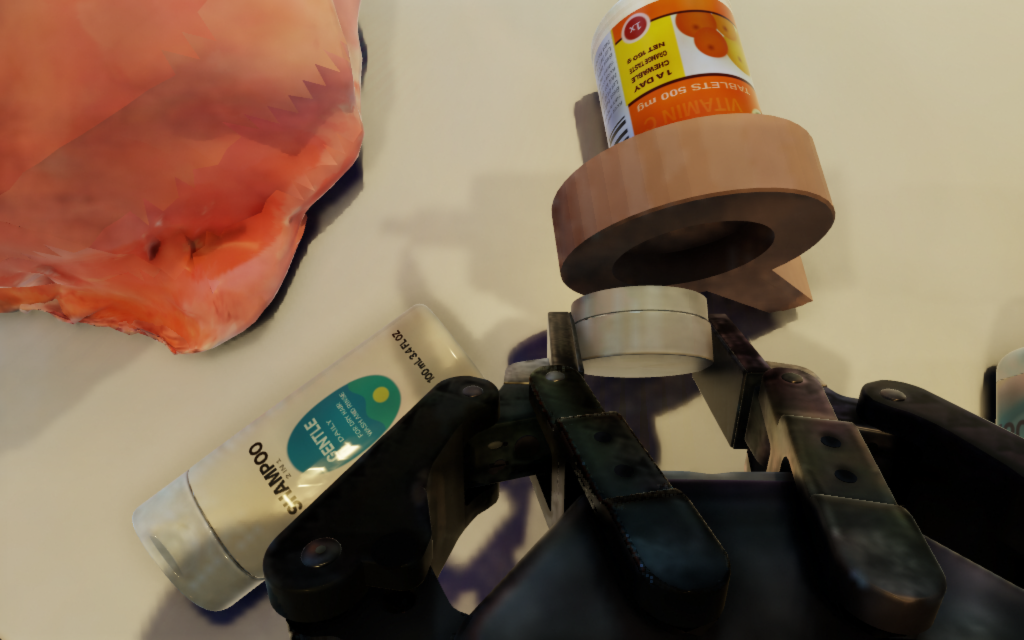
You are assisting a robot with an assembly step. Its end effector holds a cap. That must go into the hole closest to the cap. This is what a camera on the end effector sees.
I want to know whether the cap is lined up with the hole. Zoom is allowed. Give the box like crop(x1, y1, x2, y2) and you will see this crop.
crop(390, 0, 900, 510)
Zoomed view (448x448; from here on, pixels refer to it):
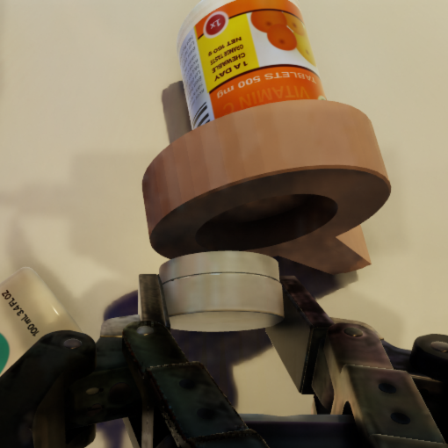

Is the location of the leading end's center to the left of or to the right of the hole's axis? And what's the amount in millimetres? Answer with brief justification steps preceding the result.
Leading end at (217, 268), hole at (264, 226)
Gap along the axis ≈ 8.9 mm
Pushed straight in, it lands at (212, 243)
Its miss has a component of 53.9 px to the left
Scale that way ≈ 3.22 px/mm
Offset = 53.9 / 3.22 = 16.7 mm
=> left, 16.7 mm

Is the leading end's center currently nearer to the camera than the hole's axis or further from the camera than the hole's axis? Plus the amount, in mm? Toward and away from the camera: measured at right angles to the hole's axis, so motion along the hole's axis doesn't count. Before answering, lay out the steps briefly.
Leading end at (217, 268), hole at (264, 226)
Gap along the axis ≈ 8.9 mm
Pushed straight in, it lands at (212, 243)
Its miss has a component of 5.9 px further from the camera
Scale that way ≈ 1.04 px/mm
Offset = 5.9 / 1.04 = 5.7 mm
=> further, 5.7 mm
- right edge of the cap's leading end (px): (278, 264)
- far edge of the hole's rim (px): (265, 247)
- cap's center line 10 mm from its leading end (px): (218, 298)
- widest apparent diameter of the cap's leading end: 119 px
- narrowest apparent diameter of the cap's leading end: 32 px
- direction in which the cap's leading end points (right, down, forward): [0.01, -0.97, 0.25]
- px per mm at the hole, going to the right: 3.4
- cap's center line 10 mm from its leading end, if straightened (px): (222, 298)
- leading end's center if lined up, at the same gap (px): (269, 252)
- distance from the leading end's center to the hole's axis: 17.6 mm
